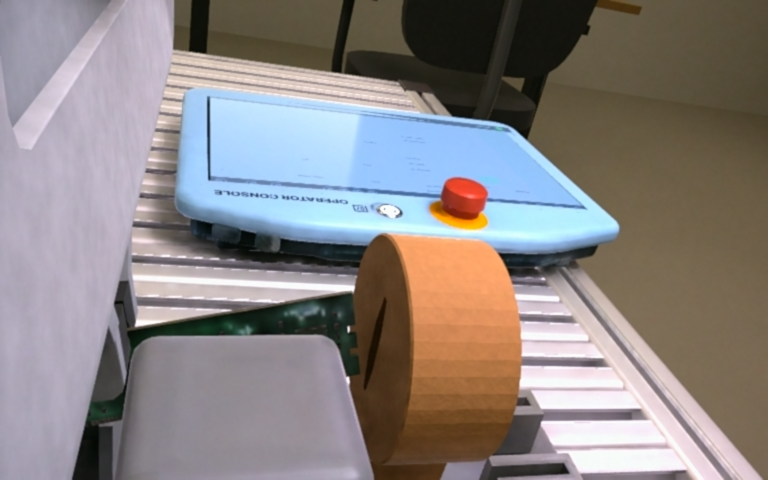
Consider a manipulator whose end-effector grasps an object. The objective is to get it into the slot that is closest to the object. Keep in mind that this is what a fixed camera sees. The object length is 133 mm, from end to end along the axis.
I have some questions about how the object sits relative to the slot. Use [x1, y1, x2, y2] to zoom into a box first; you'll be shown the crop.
[80, 80, 480, 480]
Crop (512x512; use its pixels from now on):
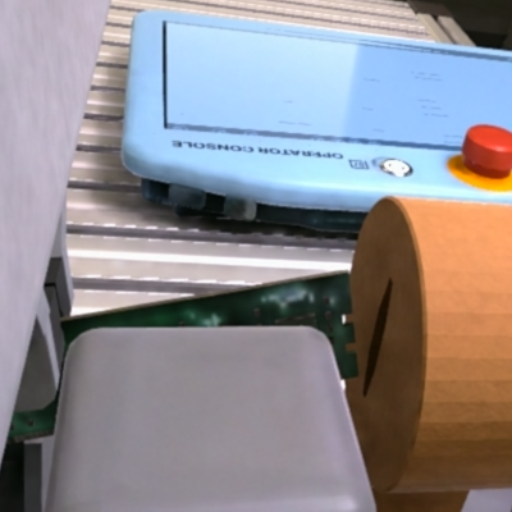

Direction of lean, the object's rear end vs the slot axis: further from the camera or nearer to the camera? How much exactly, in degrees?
Further, 9°

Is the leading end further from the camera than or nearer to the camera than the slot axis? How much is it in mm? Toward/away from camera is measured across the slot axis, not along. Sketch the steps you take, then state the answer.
Leading end at (353, 324), slot at (376, 339)
Gap along the axis ≈ 6.1 mm
Pushed straight in, it lands at (380, 325)
Its miss has a component of 3.7 px nearer to the camera
Scale that way ≈ 1.25 px/mm
Offset = 3.7 / 1.25 = 3.0 mm
Final answer: Nearer, 3.0 mm

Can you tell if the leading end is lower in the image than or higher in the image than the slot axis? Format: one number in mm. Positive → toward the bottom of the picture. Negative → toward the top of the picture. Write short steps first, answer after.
Leading end at (353, 324), slot at (376, 339)
Gap along the axis ≈ 6.1 mm
Pushed straight in, it lands at (380, 325)
Its miss has a component of 14.4 px toward the top of the picture
Scale that way ≈ 4.62 px/mm
Offset = 14.4 / 4.62 = 3.1 mm
Final answer: -3.1

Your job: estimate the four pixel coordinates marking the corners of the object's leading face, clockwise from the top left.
(347, 268), (348, 271), (358, 376), (358, 372)

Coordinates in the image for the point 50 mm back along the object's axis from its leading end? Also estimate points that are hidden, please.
(115, 369)

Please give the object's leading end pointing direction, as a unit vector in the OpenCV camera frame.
[0.97, -0.16, 0.16]
